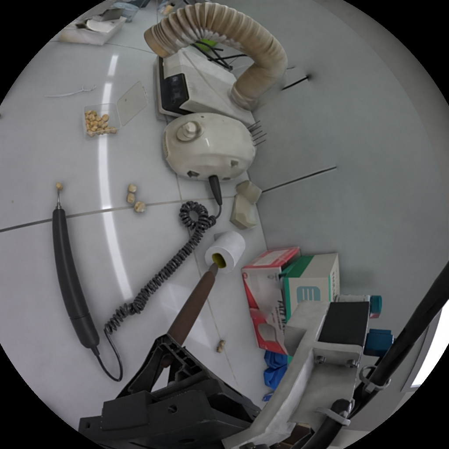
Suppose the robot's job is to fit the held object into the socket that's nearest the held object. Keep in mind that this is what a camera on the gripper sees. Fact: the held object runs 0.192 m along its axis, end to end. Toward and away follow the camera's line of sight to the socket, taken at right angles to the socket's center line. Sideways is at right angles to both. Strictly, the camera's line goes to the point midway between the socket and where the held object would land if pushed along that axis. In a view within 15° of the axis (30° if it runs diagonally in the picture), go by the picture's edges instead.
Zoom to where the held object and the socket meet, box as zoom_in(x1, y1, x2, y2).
zoom_in(160, 220, 260, 320)
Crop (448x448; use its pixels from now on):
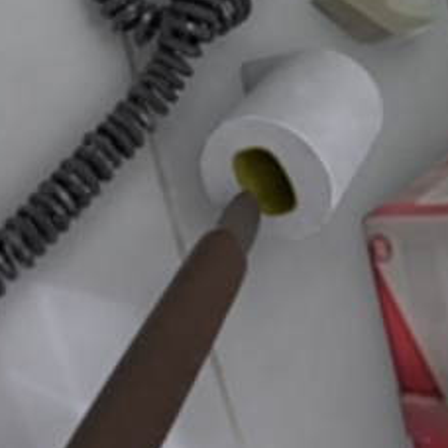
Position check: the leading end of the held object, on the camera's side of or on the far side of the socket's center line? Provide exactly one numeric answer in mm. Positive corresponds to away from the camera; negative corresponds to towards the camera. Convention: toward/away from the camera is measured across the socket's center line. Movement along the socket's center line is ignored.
6
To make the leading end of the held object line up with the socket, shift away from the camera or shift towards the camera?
Towards
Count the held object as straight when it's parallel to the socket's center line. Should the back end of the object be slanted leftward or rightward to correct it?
It should be slanted leftward.
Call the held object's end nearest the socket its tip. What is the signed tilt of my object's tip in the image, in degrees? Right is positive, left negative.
-5°
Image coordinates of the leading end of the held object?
(254, 200)
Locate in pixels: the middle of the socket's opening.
(264, 182)
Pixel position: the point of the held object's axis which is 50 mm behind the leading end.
(193, 308)
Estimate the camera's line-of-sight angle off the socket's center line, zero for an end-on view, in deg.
40°
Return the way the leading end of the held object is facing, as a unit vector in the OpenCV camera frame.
[0.27, -0.37, 0.89]
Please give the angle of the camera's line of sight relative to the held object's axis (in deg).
40°
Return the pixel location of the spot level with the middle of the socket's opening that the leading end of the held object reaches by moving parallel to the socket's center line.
(257, 196)
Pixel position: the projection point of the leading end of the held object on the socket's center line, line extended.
(261, 186)
